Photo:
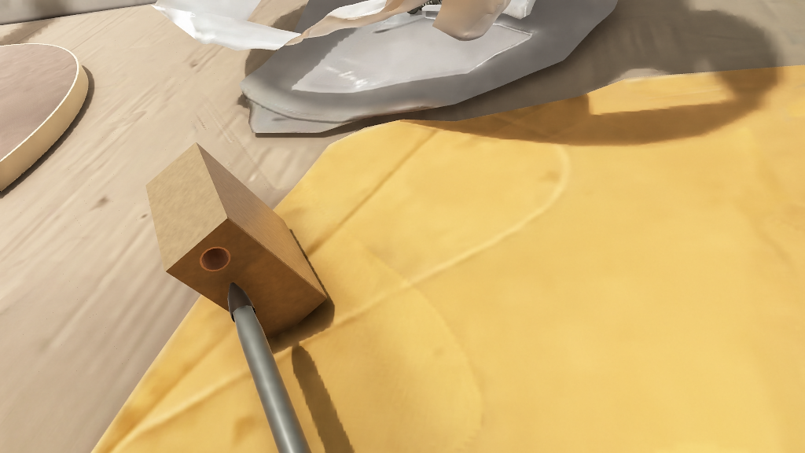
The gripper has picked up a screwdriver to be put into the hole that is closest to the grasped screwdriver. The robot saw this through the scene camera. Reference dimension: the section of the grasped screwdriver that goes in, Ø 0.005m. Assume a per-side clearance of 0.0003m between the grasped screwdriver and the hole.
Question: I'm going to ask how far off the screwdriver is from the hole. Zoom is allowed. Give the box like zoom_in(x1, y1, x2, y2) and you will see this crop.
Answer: zoom_in(150, 210, 320, 380)
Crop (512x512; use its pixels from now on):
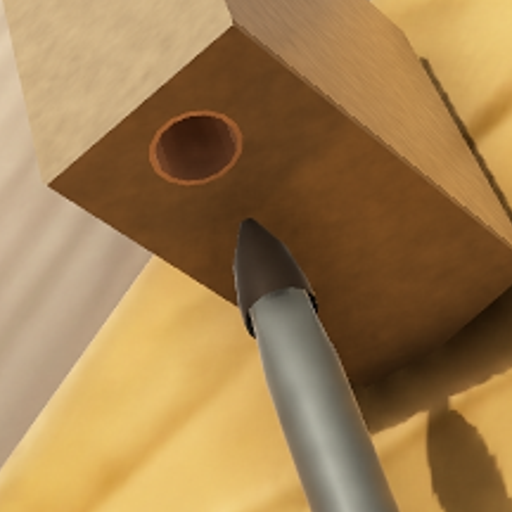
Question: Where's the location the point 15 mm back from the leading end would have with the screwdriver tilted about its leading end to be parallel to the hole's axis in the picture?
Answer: [296, 356]
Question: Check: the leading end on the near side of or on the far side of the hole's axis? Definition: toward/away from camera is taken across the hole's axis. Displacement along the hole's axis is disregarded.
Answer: far side
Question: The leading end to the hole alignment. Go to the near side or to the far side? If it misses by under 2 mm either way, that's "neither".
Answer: near side
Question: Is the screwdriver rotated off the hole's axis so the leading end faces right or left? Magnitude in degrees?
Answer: 0 deg
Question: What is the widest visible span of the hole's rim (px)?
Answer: 85
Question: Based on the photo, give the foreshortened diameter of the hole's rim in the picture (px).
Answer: 64
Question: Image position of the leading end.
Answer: [248, 224]
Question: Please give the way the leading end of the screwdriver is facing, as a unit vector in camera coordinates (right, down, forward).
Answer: [-0.46, -0.55, 0.70]
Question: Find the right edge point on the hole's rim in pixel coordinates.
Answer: [236, 134]
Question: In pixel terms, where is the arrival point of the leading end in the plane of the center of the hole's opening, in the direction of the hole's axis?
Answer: [243, 212]
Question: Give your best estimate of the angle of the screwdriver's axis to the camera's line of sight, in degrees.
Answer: 42
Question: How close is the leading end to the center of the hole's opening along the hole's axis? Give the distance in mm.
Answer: 2 mm
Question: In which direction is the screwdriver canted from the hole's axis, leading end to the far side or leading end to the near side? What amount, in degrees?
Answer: 3 deg to the near side
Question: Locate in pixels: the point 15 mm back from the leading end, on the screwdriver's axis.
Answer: [300, 363]
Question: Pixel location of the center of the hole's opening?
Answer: [196, 148]
